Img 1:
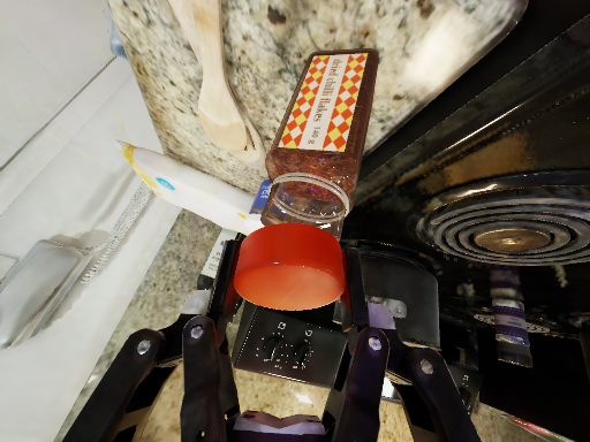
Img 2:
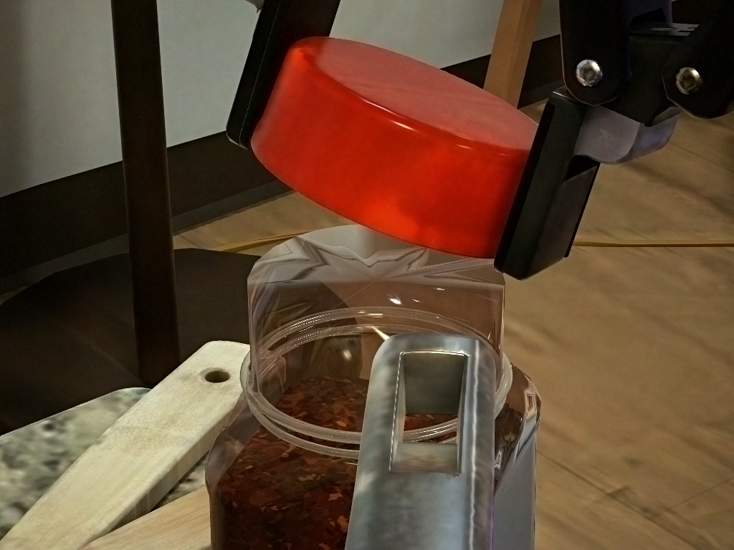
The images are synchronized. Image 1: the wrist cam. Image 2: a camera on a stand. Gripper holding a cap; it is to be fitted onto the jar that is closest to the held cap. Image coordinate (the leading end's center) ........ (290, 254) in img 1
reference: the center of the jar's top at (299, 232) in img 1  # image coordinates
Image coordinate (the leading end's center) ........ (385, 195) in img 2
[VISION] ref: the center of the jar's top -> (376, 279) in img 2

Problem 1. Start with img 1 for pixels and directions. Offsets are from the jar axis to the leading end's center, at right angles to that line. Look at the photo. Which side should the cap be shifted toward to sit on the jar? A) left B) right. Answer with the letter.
B
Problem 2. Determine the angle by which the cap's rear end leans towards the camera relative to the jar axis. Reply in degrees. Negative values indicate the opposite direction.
+21
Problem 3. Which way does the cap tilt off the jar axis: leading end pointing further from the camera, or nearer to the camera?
Further
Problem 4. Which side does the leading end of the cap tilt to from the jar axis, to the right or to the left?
Left
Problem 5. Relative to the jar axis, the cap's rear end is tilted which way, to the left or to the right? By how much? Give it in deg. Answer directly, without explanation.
Right, 12°
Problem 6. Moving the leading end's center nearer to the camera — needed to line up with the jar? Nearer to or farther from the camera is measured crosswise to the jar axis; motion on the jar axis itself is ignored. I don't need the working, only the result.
No
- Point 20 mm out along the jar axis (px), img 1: (290, 262)
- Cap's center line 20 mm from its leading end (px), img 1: (289, 287)
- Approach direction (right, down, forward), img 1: [0.27, -0.88, 0.38]
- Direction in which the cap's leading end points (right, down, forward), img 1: [0.03, -0.74, 0.68]
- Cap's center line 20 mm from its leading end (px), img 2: (422, 102)
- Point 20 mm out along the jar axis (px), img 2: (375, 187)
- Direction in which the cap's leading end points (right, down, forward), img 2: [-0.36, 0.89, 0.28]
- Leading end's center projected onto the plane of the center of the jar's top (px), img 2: (385, 268)
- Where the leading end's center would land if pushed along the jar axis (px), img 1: (298, 229)
